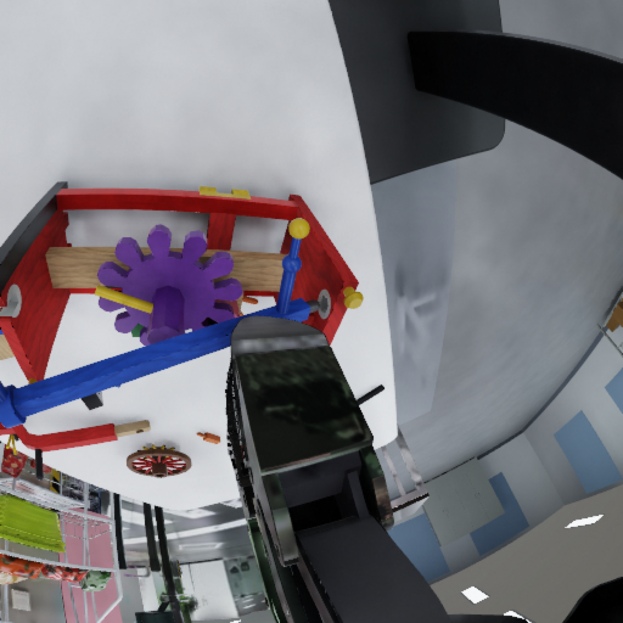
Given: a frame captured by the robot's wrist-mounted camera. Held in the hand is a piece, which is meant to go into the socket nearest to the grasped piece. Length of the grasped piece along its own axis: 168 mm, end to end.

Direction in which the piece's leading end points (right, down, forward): [0.78, -0.26, 0.57]
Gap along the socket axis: 4 mm
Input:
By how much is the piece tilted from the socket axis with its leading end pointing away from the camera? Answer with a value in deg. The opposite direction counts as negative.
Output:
+12
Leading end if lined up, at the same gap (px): (317, 304)
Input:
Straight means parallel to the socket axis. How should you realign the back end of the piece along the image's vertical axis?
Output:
Tilt it up
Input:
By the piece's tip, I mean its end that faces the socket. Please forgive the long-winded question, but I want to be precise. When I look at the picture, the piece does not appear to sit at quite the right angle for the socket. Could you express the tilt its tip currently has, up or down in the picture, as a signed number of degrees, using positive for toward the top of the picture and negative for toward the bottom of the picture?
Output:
+15°
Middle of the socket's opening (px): (324, 304)
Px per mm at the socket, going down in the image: 2.0
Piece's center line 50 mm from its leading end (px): (225, 334)
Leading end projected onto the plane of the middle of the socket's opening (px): (324, 304)
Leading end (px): (317, 304)
